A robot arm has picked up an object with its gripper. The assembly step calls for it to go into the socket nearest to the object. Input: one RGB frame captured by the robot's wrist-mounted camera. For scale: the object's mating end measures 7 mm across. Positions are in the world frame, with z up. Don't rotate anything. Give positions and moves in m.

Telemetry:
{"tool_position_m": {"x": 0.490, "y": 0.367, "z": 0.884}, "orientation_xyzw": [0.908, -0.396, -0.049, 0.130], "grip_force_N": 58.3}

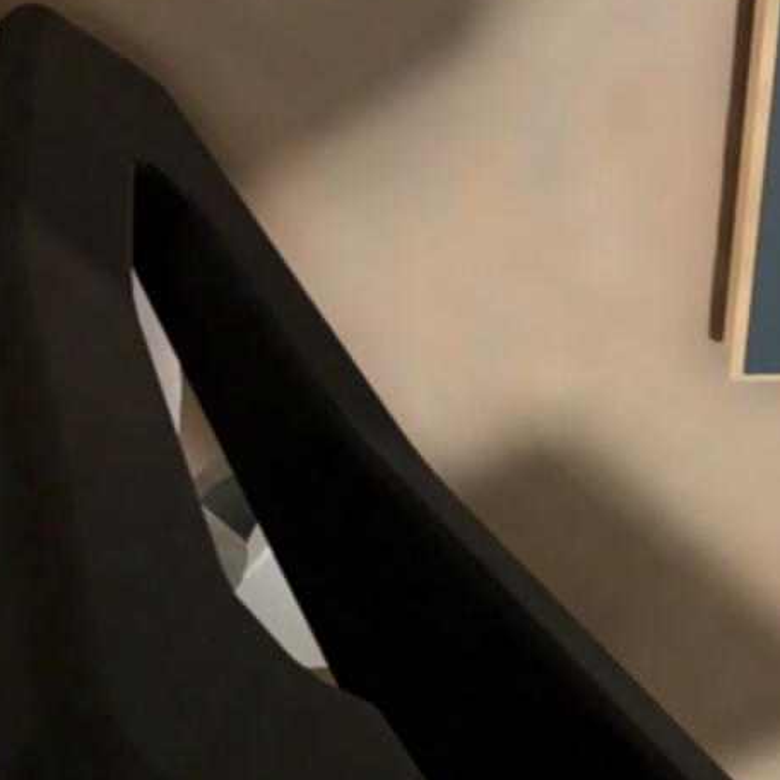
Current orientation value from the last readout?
[0.908, -0.396, -0.049, 0.130]
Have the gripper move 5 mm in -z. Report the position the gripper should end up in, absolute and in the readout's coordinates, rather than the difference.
{"x": 0.490, "y": 0.367, "z": 0.879}
